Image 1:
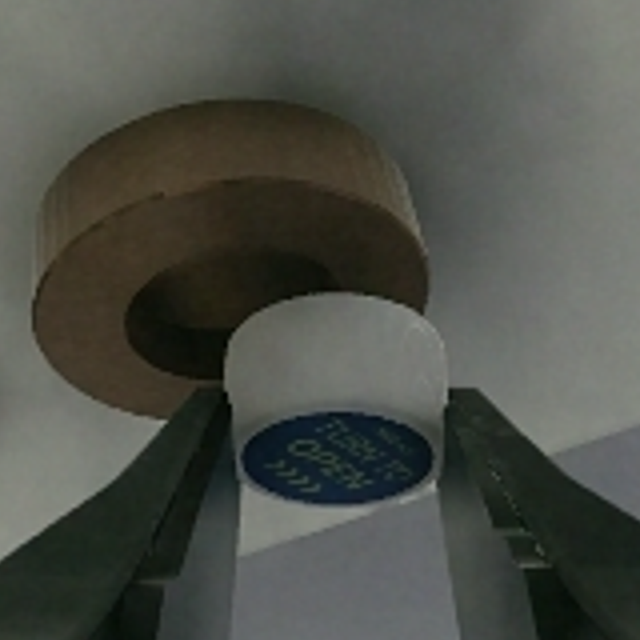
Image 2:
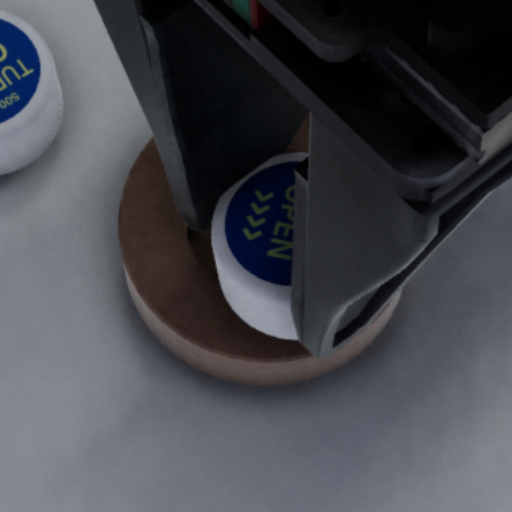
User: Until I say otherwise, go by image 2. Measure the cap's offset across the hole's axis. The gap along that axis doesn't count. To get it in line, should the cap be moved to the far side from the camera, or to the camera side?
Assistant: To the far side from the camera, 11.3 mm.
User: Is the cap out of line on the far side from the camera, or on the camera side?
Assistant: On the camera side, 11.3 mm.
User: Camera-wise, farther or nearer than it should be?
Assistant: Nearer
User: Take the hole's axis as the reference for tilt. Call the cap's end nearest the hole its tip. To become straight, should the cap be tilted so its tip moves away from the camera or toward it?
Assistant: It should be tilted so its tip moves away from the camera.
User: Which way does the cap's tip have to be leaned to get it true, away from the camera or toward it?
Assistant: Away
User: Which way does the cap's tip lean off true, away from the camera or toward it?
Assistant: Toward
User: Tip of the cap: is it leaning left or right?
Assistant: Right.
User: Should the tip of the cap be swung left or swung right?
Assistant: It should be swung left.
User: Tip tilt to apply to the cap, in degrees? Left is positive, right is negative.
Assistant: +6°
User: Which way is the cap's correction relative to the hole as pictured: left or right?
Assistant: Left
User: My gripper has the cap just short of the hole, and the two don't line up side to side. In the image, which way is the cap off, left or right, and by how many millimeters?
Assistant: Right, 6.9 mm
